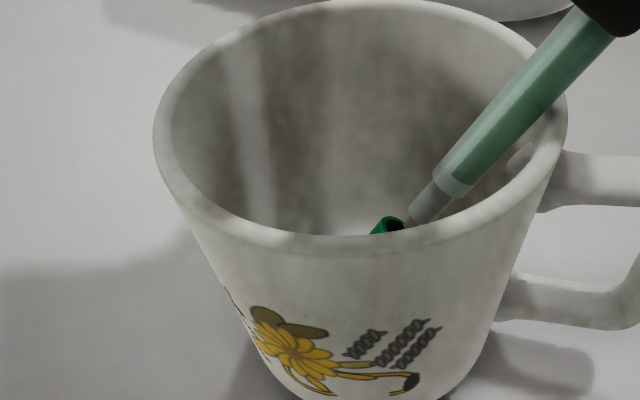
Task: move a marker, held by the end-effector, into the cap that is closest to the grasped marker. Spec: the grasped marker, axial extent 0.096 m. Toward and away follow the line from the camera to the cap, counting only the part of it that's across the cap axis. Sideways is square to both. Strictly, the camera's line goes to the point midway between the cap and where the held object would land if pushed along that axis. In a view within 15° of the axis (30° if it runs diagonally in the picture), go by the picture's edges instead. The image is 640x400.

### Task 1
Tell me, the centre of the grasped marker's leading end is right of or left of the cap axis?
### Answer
Right
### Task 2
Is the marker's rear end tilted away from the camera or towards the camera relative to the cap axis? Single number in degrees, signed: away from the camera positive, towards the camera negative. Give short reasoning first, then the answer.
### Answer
If it were straight, the marker would be seen about 54° from end-on
It's seen about 52° from end-on
Its rear end leans 54 - 52 = 2° towards the camera, so its leading end points away from the camera
Answer: -2
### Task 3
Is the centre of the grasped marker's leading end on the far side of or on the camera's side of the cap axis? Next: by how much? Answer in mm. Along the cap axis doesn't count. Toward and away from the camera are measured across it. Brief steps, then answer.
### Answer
Leading end at (402, 233), cap at (396, 229)
Gap along the axis ≈ 2.1 mm
Pushed straight in, it lands at (398, 238)
Its miss has a component of 5.6 px towards the camera
Scale that way ≈ 2.21 px/mm
Offset = 5.6 / 2.21 = 2.5 mm
Answer: Camera's side, 2.5 mm
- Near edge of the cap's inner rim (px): (391, 235)
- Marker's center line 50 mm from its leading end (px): (526, 98)
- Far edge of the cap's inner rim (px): (402, 224)
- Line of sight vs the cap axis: 54°
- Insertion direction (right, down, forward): [-0.46, 0.63, 0.62]
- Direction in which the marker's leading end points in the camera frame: [-0.45, 0.62, 0.64]
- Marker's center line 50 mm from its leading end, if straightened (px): (526, 95)
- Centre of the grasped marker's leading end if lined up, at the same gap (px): (401, 225)
